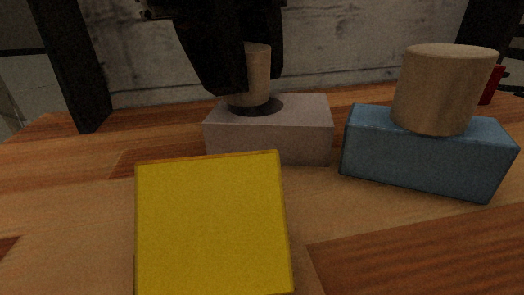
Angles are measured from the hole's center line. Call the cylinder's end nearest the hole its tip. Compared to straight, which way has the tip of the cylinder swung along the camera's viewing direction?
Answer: Away from the camera
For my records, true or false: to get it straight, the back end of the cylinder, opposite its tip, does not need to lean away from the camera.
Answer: False
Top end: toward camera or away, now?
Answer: toward
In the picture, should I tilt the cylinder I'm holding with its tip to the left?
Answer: No
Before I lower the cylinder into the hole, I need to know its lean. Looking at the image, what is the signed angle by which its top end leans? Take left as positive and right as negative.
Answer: -3°
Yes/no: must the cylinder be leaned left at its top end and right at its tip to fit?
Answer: yes
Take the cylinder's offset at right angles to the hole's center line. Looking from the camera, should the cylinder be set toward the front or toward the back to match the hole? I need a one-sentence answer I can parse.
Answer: It should be set toward the front.
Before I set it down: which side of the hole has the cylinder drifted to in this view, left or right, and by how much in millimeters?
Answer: Left, 5.5 millimeters
